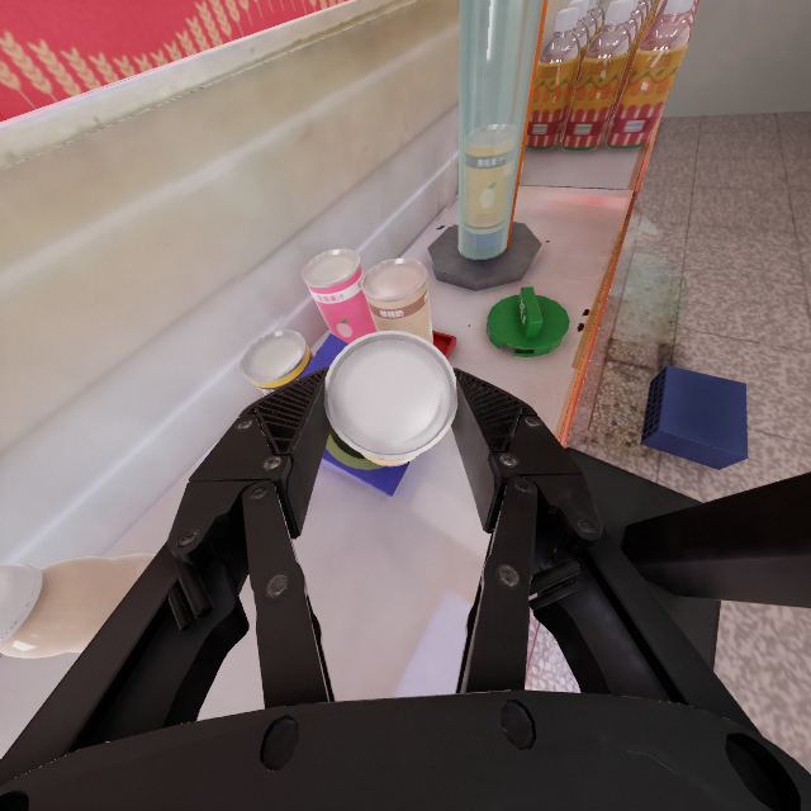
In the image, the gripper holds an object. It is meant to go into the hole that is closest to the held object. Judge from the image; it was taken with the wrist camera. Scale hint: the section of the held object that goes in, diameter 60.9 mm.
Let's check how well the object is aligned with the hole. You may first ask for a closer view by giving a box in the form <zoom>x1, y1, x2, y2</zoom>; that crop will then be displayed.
<zoom>290, 330, 490, 530</zoom>
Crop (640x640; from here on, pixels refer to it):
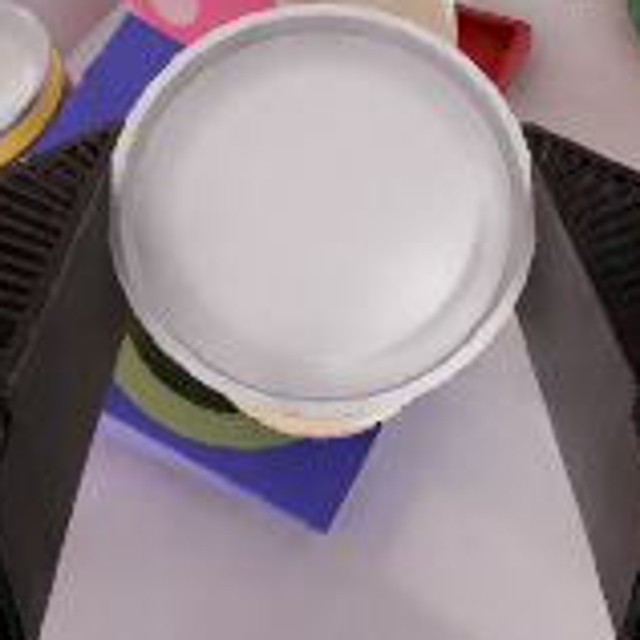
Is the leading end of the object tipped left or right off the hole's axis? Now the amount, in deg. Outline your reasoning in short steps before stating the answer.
Leading end at (322, 310)
50 mm back along its center line: (323, 264)
If it were straight, that would be at (365, 285)
The difference has a component of 41.3 px left
At about 5.17 px/mm, that's 41.3 / 5.17 = 8.0 mm
Its back end leans asin(8.0 / 50) = 9° that way, so its leading end points right
Final answer: 9° right
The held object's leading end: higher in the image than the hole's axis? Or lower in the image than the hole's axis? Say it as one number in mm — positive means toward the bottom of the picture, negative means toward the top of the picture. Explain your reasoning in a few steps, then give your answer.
Leading end at (322, 310), hole at (253, 283)
Gap along the axis ≈ 5.9 mm
Pushed straight in, it lands at (318, 313)
Its miss has a component of 28.1 px toward the bottom of the picture
Scale that way ≈ 3.98 px/mm
Offset = 28.1 / 3.98 = 7.1 mm
Final answer: +7.1
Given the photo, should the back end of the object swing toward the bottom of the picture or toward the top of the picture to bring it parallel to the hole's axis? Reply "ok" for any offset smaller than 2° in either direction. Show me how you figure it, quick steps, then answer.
Leading end at (322, 310)
50 mm back along its center line: (323, 264)
If it were straight, that would be at (365, 285)
The difference has a component of 19.5 px toward the top of the picture
At about 5.21 px/mm, that's 19.5 / 5.21 = 3.7 mm
Its back end leans asin(3.7 / 50) = 4° that way, so its leading end points toward the bottom of the picture
Final answer: Down
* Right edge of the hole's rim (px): (380, 287)
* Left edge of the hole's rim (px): (117, 279)
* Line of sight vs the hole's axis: 9°
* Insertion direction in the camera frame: [-0.21, 0.17, 0.96]
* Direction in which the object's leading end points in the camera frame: [-0.05, 0.25, 0.97]
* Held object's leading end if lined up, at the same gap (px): (255, 280)
